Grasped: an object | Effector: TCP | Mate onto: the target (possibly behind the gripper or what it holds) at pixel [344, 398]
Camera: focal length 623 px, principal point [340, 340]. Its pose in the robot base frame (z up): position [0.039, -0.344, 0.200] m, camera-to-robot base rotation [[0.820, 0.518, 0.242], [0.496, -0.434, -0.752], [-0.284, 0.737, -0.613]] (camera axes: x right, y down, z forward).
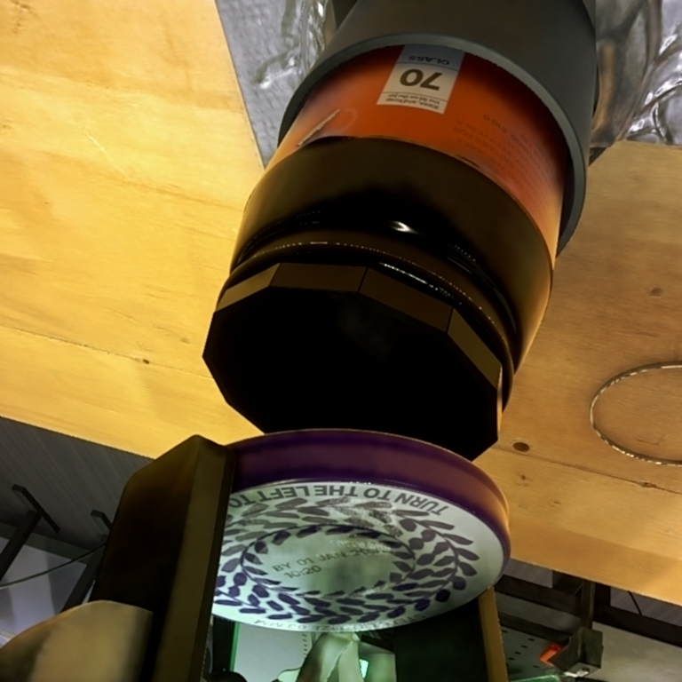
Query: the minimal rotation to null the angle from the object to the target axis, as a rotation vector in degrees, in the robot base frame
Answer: [12, -13, 0]
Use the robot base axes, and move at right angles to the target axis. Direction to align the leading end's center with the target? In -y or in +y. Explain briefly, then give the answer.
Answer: Move right ≈ -5.0 mm, along [0.93, 0.37, 0.00]
Move away from the camera ≈ -13.4 mm, along [0.37, -0.93, 0.00]
y: -5.0 × 0.37 + -13.4 × -0.93 = 10.6 mm
Final answer: +y
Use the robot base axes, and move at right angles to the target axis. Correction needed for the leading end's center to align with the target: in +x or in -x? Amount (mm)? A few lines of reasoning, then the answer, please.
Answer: Move right ≈ -5.0 mm, along [0.93, 0.37, 0.00]
Move away from the camera ≈ -13.4 mm, along [0.37, -0.93, 0.00]
x: -5.0 × 0.93 + -13.4 × 0.37 = -9.6 mm
Final answer: 9.6 mm -x
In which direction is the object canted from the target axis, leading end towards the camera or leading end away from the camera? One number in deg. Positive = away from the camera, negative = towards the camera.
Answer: 6
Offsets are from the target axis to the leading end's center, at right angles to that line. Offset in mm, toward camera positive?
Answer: -13.4 mm
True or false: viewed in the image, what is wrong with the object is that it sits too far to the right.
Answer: True
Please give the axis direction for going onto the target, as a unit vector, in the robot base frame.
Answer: [0.00, 0.00, -1.00]
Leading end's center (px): [328, 529]
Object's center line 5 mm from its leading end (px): [328, 554]
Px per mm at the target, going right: 5.2
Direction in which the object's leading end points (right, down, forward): [-0.01, -0.73, 0.68]
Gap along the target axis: 20.6 mm
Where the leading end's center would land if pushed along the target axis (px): [357, 439]
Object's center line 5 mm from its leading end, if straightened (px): [320, 554]
